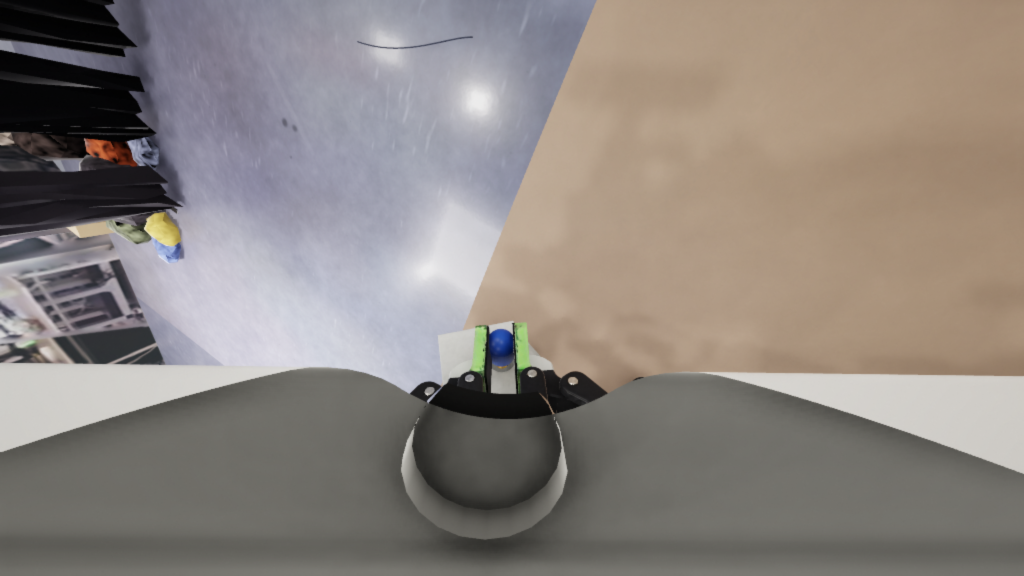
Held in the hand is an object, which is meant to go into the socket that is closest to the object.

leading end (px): [501, 362]
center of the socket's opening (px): [501, 358]
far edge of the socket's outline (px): [501, 345]
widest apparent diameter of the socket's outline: 28 px
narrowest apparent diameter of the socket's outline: 27 px
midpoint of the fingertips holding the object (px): [501, 339]
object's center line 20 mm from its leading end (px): [501, 352]
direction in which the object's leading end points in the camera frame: [-0.01, 0.54, 0.84]
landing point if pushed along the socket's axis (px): [501, 363]
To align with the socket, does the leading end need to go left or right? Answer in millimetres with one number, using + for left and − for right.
0.1
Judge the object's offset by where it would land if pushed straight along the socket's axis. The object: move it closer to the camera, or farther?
Farther
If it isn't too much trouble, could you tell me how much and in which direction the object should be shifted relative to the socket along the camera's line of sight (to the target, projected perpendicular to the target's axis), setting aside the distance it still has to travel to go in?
3.4 mm away from the camera
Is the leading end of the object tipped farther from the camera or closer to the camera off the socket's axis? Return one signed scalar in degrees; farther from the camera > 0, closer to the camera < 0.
1
